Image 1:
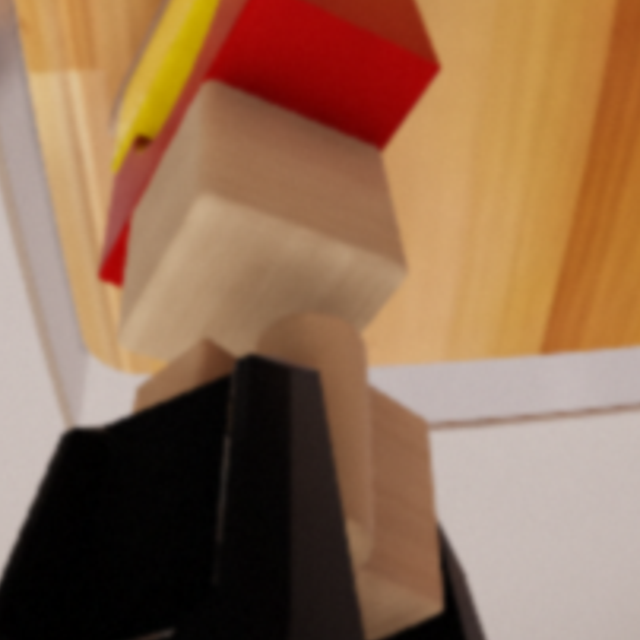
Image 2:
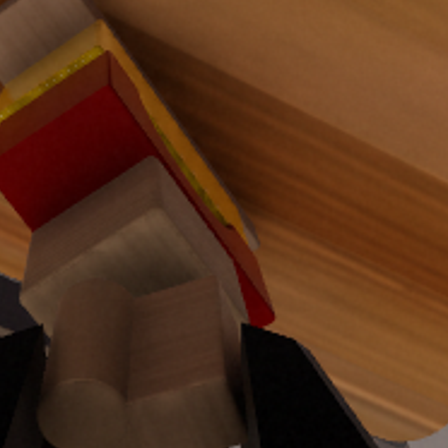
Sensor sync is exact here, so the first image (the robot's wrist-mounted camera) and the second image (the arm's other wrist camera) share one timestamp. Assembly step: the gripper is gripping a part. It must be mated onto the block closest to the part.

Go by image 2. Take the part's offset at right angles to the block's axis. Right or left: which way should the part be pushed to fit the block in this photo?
It should be pushed to the left.
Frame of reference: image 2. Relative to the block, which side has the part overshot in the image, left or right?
Right
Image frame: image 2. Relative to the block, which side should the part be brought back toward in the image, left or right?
Left
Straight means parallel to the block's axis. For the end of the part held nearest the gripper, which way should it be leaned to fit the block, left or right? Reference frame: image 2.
right
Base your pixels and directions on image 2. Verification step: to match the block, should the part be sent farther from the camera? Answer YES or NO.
YES
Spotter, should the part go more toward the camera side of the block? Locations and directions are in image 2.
No
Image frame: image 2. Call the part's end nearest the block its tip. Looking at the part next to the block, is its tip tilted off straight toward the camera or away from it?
Its tip is tilted off toward the camera.
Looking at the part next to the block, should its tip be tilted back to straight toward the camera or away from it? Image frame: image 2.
Its tip should be tilted back away from the camera.
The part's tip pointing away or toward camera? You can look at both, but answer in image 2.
toward
